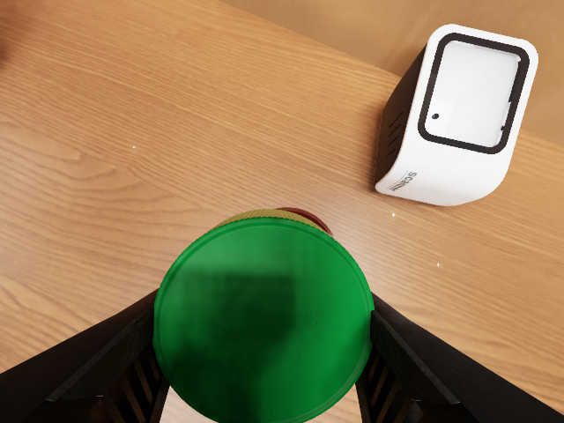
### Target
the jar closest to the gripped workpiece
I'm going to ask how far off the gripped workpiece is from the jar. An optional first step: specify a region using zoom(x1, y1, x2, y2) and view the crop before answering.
zoom(120, 150, 390, 420)
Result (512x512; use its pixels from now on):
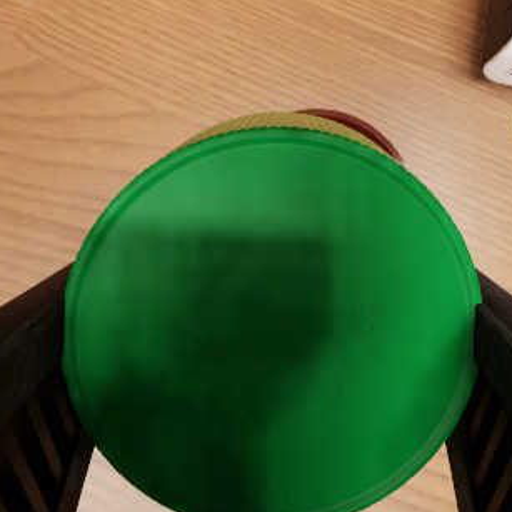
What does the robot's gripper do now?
Tilt the gripped workpiece's rear end 19° toward the top of the picture, pivoting on its leading end. Move the gripped workpiece 11 mm right and 15 mm toward the top of the picture. Then push it straight on.
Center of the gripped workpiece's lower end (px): [279, 268]
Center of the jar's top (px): [318, 205]
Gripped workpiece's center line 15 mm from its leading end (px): [278, 306]
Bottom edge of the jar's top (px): [319, 315]
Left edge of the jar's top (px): [216, 204]
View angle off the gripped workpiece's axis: 25°
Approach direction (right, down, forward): [-0.06, 0.25, 0.97]
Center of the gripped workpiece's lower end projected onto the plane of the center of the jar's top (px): [279, 258]
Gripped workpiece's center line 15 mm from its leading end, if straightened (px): [279, 277]
